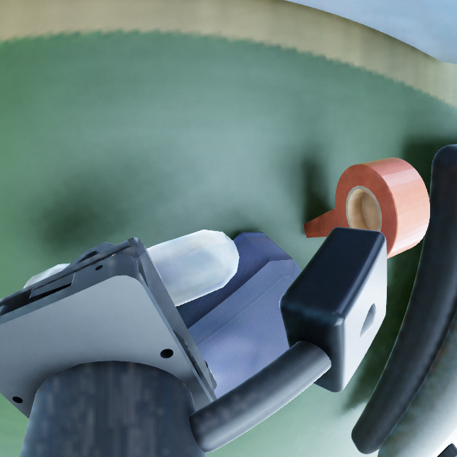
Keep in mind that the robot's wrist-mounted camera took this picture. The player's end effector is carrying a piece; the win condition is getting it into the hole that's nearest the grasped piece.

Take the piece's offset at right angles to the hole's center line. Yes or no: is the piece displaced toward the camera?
Yes

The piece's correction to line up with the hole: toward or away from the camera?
Away

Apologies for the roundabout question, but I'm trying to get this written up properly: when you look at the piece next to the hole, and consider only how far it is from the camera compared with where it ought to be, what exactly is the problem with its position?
It's too close to the camera

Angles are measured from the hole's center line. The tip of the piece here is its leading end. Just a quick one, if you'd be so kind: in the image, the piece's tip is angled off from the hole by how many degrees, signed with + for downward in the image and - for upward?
-8°

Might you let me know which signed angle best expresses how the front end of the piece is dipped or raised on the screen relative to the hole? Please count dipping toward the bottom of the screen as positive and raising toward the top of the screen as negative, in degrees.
-8°

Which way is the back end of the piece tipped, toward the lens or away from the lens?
Away from the lens

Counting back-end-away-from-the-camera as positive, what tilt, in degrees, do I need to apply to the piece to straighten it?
-10 degrees
